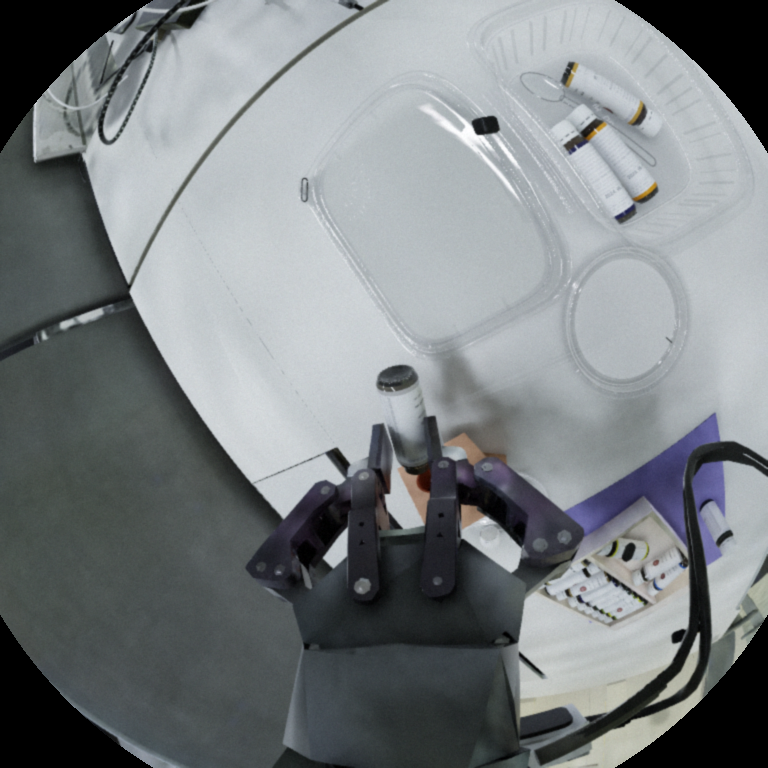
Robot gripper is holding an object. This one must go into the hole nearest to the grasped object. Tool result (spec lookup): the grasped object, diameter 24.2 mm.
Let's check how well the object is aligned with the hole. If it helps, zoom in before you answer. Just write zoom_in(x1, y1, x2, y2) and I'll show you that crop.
zoom_in(300, 360, 500, 560)
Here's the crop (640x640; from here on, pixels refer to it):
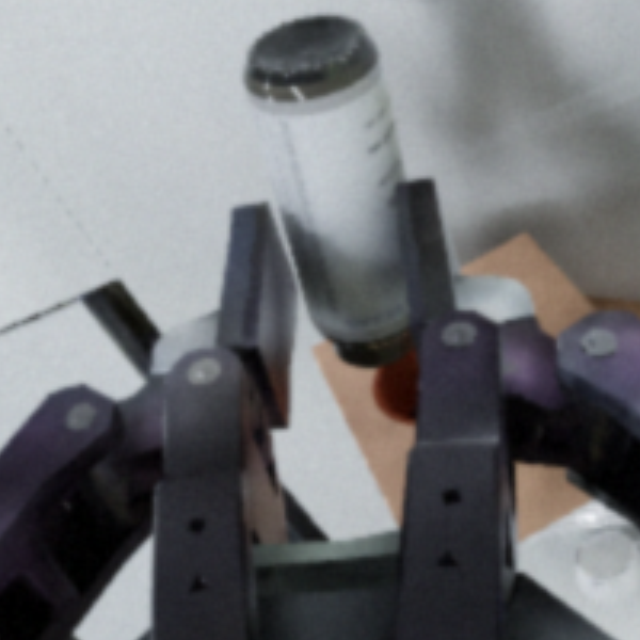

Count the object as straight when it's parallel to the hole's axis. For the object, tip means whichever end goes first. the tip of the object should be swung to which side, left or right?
right

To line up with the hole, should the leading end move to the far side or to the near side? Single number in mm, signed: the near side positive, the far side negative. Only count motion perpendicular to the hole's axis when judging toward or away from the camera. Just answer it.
-6

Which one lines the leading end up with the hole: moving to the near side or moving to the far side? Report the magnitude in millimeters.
6 mm to the far side

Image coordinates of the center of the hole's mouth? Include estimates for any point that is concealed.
(430, 375)

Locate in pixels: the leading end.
(375, 336)

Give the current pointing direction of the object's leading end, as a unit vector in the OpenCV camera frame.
[0.23, 0.85, 0.48]

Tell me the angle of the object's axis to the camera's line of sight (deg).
45.5

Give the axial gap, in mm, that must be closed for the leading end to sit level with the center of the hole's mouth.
25 mm

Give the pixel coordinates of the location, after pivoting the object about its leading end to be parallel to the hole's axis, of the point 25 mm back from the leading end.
(334, 252)

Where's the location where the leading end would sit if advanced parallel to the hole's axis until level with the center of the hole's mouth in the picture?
(410, 407)
